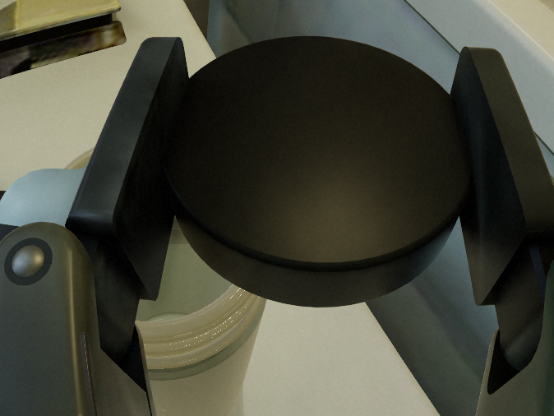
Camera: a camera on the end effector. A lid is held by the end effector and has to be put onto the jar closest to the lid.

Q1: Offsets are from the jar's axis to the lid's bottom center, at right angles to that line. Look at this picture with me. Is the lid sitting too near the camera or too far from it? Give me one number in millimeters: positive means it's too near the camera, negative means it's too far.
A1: -8.5 mm
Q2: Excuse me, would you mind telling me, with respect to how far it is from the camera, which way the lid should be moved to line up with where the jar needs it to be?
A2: Nearer the camera
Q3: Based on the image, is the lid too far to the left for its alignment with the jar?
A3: No
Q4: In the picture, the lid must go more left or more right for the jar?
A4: More left
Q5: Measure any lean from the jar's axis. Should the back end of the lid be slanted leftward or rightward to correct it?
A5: It should be slanted rightward.
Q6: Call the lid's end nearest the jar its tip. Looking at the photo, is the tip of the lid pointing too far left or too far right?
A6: It's pointing too far right.
